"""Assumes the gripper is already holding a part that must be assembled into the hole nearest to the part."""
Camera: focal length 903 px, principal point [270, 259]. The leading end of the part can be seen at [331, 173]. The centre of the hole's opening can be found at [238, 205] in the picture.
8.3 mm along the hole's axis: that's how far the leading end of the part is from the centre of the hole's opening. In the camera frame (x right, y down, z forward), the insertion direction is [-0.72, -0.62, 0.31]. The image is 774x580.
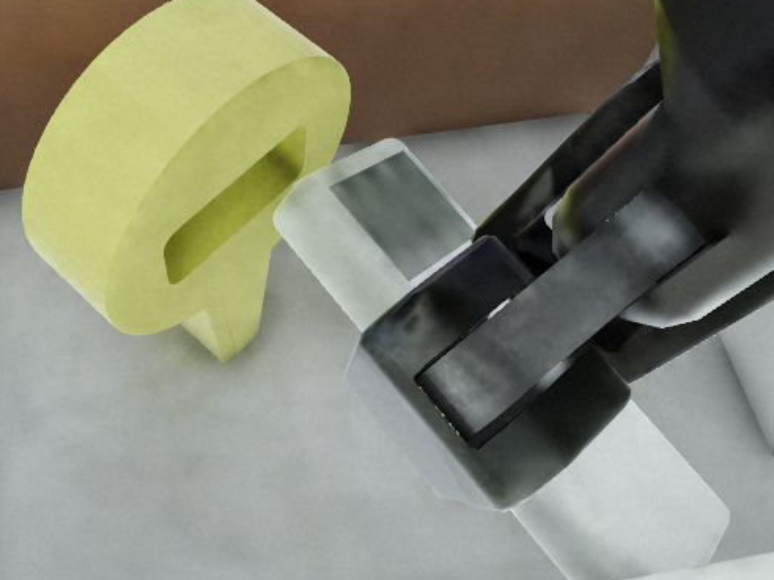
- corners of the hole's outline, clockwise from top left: [161, 243], [308, 118], [303, 173], [170, 290]
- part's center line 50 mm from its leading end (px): [467, 329]
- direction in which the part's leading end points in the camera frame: [-0.62, -0.76, 0.19]
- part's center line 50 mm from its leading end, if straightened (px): [494, 301]
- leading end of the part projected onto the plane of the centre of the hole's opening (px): [307, 153]
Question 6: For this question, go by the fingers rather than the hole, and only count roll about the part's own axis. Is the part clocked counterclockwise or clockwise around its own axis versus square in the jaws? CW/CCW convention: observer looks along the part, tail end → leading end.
clockwise
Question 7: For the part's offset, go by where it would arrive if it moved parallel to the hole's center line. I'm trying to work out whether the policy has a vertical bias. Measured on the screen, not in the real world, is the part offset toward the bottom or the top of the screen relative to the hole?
Top
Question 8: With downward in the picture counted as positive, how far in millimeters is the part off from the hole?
-20.2 mm
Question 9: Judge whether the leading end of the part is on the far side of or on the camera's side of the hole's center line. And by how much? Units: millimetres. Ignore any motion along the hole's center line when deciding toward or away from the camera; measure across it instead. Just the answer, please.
far side, 13.8 mm
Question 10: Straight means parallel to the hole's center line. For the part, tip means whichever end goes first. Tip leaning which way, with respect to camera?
Toward the camera.
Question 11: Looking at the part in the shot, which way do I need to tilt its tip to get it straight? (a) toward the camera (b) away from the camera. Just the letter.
b
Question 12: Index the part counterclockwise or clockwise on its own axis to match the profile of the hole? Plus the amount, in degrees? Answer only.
counterclockwise, 26°
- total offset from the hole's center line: 24.4 mm
